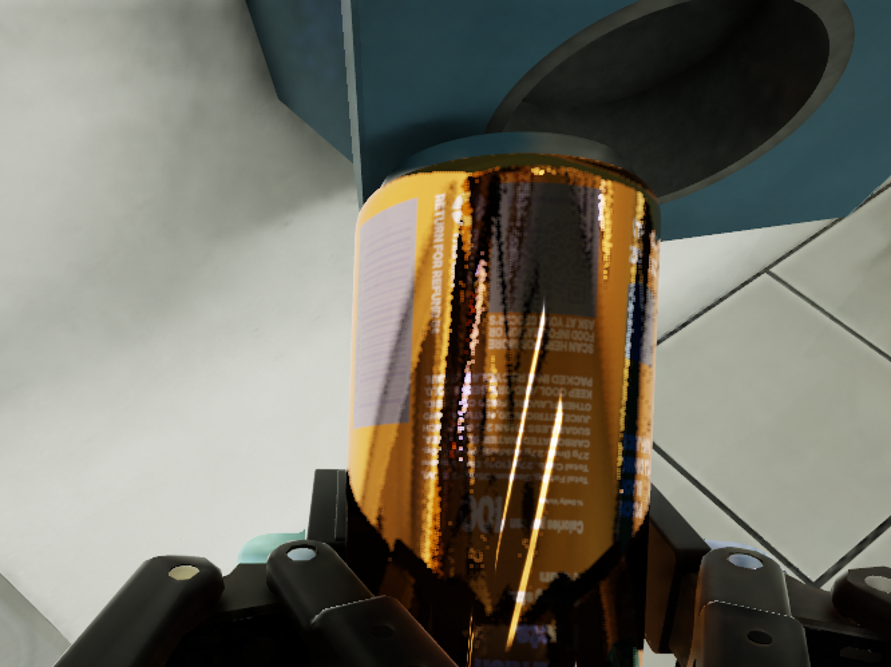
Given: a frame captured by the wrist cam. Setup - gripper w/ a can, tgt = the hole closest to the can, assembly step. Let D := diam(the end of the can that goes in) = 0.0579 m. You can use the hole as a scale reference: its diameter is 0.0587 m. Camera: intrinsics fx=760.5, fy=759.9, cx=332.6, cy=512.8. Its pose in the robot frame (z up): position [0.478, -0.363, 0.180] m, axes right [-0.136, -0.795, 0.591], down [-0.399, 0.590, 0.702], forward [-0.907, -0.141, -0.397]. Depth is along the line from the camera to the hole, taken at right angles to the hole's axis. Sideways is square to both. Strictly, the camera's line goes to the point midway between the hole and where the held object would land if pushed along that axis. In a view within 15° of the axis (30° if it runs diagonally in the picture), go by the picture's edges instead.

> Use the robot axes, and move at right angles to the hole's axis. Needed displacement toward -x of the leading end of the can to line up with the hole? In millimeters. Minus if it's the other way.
-1.9
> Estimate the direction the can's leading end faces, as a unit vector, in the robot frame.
[0.40, -0.61, -0.68]
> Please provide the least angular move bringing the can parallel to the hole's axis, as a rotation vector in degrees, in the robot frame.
[9, 10, -3]
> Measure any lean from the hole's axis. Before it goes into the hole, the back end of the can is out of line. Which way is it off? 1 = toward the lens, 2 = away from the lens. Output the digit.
2
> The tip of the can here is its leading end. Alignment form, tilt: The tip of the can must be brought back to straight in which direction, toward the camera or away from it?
The tip must be brought back 7.0° away from the camera.
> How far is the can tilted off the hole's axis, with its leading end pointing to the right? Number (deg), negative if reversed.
11.6
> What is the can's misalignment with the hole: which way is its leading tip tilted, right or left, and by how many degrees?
Right, 11.6 degrees
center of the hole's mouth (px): (651, 123)
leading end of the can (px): (503, 189)
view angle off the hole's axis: 58.0 degrees
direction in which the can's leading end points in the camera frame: [0.03, -1.00, -0.01]
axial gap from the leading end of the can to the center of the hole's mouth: 7.5 mm
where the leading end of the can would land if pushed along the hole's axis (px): (497, 155)
